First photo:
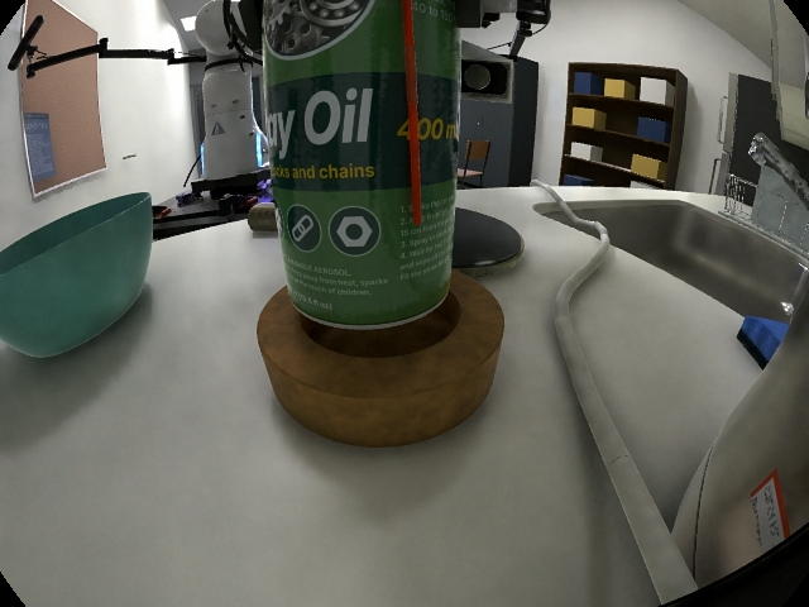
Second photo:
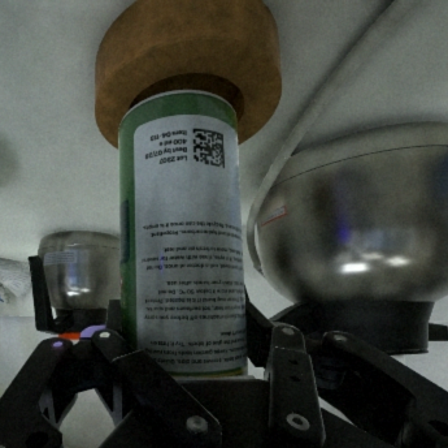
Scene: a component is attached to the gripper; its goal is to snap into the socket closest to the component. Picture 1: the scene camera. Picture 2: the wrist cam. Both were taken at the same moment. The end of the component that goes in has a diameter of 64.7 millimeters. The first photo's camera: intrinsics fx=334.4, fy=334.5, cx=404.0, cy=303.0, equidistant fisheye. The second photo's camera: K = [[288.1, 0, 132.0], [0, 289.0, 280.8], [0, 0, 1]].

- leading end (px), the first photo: (369, 285)
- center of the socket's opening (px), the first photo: (379, 305)
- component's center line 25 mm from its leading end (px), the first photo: (366, 226)
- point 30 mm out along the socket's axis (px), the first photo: (377, 235)
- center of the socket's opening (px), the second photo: (183, 119)
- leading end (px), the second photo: (175, 129)
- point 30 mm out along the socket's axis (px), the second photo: (184, 169)
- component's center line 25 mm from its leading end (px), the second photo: (176, 172)
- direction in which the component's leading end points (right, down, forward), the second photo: [-0.01, -1.00, 0.08]
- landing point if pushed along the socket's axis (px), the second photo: (175, 116)
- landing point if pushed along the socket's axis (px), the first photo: (370, 301)
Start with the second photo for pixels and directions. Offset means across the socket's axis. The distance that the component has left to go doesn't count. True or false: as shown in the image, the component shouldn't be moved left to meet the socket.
True
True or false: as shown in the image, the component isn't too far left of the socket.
False
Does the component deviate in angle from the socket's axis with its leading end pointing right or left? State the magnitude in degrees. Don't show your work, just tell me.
0.1° left
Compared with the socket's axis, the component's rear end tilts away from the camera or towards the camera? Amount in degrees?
1.2° away
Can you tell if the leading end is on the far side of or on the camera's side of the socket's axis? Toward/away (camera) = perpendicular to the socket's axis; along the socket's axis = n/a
camera's side
